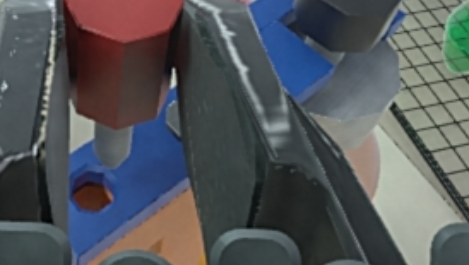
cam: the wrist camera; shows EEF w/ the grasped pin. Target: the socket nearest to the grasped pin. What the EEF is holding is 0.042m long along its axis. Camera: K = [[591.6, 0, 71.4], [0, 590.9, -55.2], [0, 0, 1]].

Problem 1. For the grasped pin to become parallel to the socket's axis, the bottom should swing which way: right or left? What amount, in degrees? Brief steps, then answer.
Bottom at [110, 159]
30 mm back along its center line: [119, 52]
If it were straight, that would be at [118, 65]
The difference has a component of 0.7 px right
At about 6.22 px/mm, that's 0.7 / 6.22 = 0.1 mm
Its rear end leans asin(0.1 / 30) = 0° that way
Answer: 0°

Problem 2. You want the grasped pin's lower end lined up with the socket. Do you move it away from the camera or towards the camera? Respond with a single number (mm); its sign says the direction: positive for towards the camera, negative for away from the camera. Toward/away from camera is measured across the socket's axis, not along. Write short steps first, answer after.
Bottom at [110, 159], socket at [92, 188]
Gap along the axis ≈ 7.7 mm
Pushed straight in, it lands at [109, 179]
Its miss has a component of 11.0 px away from the camera
Scale that way ≈ 4.79 px/mm
Offset = 11.0 / 4.79 = 2.3 mm
Answer: 2.3

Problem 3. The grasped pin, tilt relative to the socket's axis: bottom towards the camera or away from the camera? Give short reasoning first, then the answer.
Bottom at [110, 159]
30 mm back along its center line: [119, 52]
If it were straight, that would be at [118, 65]
The difference has a component of 13.2 px away from the camera
At about 4.98 px/mm, that's 13.2 / 4.98 = 2.7 mm
Its rear end leans asin(2.7 / 30) = 5° that way, so its bottom points towards the camera
Answer: towards
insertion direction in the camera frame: [0.00, 0.75, 0.66]
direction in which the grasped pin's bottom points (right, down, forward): [-0.01, 0.80, 0.60]
